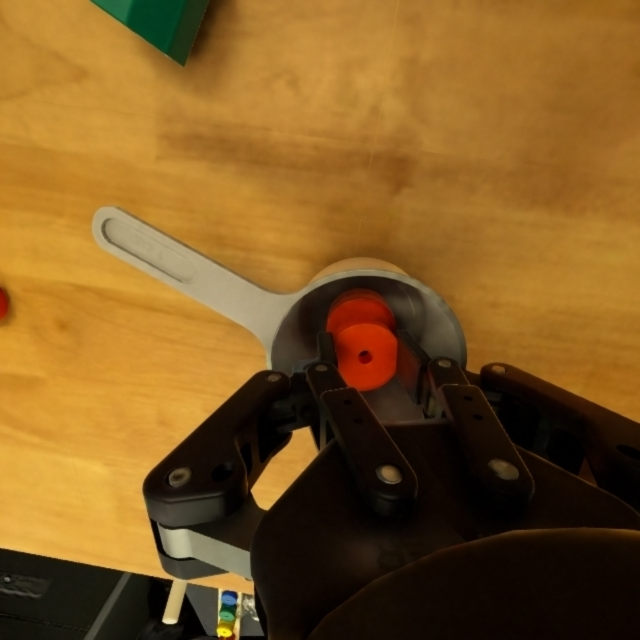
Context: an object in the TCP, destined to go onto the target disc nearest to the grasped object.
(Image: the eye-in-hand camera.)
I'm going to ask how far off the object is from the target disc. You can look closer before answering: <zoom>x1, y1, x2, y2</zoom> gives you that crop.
<zoom>260, 270, 440, 450</zoom>
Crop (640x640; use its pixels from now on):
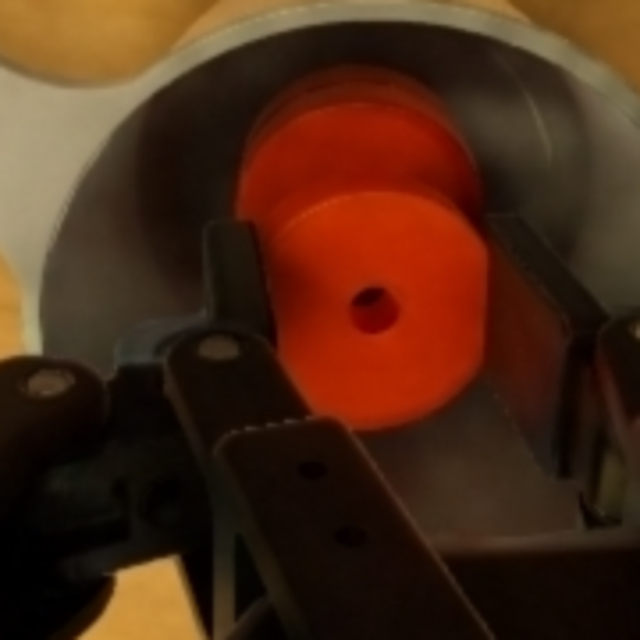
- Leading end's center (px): (360, 287)
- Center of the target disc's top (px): (358, 219)
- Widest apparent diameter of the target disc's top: 251 px
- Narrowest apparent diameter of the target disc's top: 227 px
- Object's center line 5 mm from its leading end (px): (366, 300)
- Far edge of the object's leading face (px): (368, 398)
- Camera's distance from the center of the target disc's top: 17.4 cm
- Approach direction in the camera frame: [0.09, -0.37, 0.92]
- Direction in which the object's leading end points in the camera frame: [-0.05, -0.30, 0.95]
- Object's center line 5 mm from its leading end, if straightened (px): (361, 303)
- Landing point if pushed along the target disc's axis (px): (359, 273)
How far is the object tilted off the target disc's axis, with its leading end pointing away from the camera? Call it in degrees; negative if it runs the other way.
+4
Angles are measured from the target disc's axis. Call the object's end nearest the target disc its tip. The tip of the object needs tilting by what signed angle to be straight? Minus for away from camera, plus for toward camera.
+4°
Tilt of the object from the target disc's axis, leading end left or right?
Left
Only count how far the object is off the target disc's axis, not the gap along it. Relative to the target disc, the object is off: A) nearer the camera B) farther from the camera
B
